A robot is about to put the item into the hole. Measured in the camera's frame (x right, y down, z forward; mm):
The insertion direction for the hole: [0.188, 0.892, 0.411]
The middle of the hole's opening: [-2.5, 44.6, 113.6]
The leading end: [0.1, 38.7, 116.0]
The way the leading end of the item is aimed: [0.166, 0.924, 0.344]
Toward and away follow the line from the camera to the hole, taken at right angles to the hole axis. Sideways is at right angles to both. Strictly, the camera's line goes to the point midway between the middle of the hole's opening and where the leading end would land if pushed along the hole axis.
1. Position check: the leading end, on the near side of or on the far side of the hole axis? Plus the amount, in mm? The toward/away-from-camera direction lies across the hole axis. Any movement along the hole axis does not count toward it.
Far side, 3.9 mm
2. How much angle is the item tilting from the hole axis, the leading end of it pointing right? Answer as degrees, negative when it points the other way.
-2
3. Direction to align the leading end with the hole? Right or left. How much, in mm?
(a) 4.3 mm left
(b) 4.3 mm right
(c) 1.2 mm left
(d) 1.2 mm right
a
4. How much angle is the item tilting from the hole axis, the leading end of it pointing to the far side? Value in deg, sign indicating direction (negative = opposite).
-4
